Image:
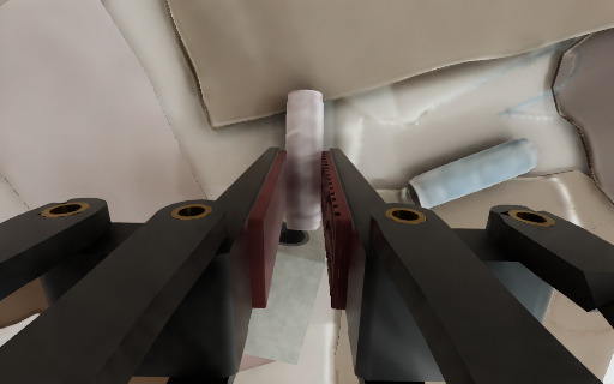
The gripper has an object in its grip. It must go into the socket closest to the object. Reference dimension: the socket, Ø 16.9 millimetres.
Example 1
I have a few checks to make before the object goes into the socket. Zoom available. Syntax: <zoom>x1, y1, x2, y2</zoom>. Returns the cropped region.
<zoom>200, 110, 370, 280</zoom>
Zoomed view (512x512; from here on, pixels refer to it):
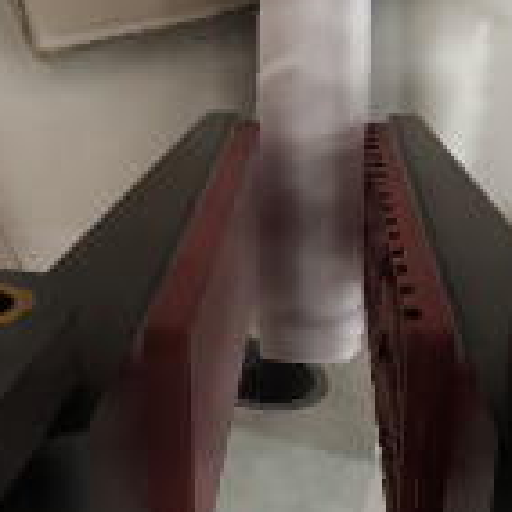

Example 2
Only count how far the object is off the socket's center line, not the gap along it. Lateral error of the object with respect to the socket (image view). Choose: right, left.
Right

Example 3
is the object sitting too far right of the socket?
yes

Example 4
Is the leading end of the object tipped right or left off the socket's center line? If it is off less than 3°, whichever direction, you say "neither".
right

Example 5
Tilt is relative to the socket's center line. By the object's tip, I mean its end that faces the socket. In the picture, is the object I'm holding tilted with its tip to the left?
No

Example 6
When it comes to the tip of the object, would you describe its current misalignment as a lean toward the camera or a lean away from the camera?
Toward

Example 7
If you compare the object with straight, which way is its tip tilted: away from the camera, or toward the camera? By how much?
Toward the camera, 17 degrees
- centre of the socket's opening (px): [256, 370]
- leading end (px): [309, 354]
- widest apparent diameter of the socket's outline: 121 px
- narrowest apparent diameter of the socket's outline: 58 px
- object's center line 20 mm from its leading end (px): [311, 209]
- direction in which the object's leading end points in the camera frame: [-0.02, 1.00, 0.04]
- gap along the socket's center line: 0.39 cm
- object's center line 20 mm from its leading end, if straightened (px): [341, 220]
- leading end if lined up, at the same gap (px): [261, 345]
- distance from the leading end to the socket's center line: 0.66 cm
